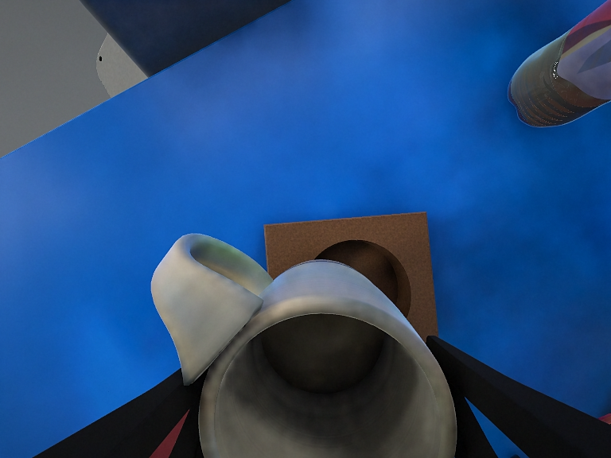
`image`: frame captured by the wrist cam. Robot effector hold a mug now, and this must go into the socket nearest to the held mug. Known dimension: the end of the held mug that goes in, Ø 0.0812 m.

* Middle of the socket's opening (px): (356, 295)
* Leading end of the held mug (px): (321, 321)
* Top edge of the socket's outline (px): (356, 239)
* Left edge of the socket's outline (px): (300, 296)
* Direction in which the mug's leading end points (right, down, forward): [0.03, 0.04, 1.00]
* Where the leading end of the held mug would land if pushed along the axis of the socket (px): (318, 312)
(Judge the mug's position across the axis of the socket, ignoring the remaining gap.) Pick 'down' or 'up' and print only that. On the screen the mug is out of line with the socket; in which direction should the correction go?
up
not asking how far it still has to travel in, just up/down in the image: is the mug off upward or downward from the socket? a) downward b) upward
a
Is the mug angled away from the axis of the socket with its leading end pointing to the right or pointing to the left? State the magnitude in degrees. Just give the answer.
Right, 5°
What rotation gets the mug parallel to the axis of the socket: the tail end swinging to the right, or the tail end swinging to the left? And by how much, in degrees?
Right, 5°
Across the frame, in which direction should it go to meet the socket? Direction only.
right
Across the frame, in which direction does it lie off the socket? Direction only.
left
